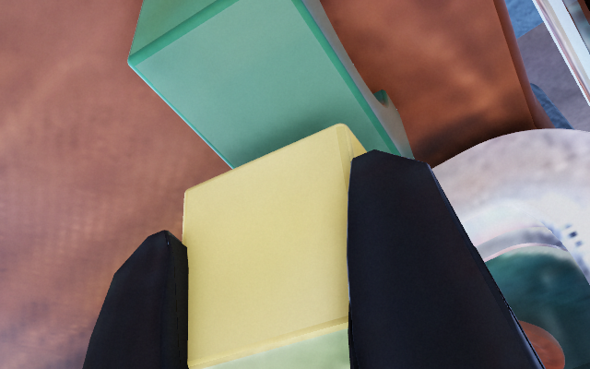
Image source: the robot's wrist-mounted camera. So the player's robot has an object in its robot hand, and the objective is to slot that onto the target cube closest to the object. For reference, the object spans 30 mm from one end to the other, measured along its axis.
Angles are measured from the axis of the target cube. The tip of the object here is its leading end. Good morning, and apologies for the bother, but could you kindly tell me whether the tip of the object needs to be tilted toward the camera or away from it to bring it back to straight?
Away
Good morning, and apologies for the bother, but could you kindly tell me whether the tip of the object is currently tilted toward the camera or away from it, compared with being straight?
Toward
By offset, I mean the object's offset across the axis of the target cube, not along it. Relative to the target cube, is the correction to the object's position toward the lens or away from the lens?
Toward the lens
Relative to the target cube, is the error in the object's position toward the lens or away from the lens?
Away from the lens
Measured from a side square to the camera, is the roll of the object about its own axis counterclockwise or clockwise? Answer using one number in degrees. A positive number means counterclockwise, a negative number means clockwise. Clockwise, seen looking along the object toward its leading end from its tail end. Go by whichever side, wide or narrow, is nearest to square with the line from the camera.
+26
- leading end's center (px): [302, 198]
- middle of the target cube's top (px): [298, 141]
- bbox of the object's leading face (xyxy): [181, 117, 411, 256]
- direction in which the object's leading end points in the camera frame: [-0.08, -0.81, 0.59]
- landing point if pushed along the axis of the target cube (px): [297, 148]
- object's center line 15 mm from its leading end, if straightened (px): [310, 269]
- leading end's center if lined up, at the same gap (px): [303, 191]
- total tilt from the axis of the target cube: 8 degrees
